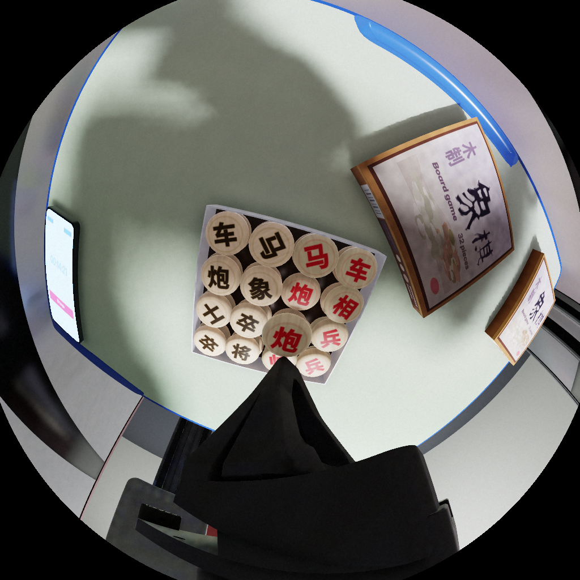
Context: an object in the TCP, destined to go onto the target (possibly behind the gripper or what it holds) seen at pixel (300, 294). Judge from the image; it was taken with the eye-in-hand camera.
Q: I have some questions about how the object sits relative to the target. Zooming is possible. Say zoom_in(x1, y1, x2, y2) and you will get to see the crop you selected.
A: zoom_in(220, 260, 330, 370)
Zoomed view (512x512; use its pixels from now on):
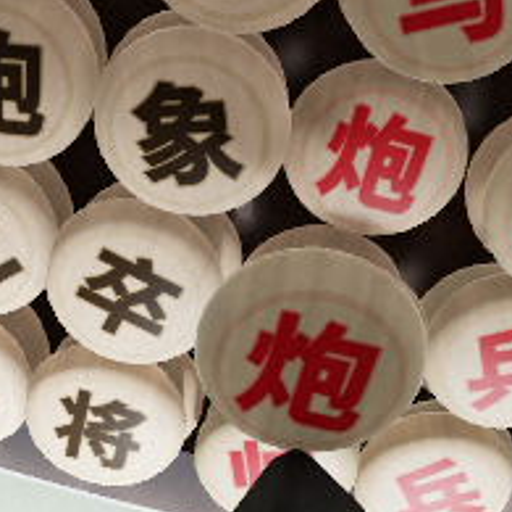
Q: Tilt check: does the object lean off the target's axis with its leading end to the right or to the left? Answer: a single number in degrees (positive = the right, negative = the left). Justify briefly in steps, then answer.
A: Leading end at (311, 334)
10 mm back along its center line: (309, 385)
If it were straight, that would be at (308, 385)
The difference has a component of 0.1 px to the right
At about 9.08 px/mm, that's 0.1 / 9.08 = 0.0 mm
Its tail end leans asin(0.0 / 10) = 0° that way
Answer: 0
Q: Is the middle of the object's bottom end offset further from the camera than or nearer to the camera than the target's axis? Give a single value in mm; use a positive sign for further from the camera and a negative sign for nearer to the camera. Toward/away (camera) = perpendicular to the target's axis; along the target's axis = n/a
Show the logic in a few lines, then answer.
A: Leading end at (311, 334), target at (376, 160)
Gap along the axis ≈ 29.6 mm
Pushed straight on, it lands at (318, 218)
Its miss has a component of 57.5 px further from the camera
Scale that way ≈ 6.32 px/mm
Offset = 57.5 / 6.32 = 9.1 mm
Answer: 9.1
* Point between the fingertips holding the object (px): (318, 481)
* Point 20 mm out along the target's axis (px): (380, 228)
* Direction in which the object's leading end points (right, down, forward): [0.02, -0.39, 0.92]
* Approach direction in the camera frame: [0.02, -0.39, 0.92]
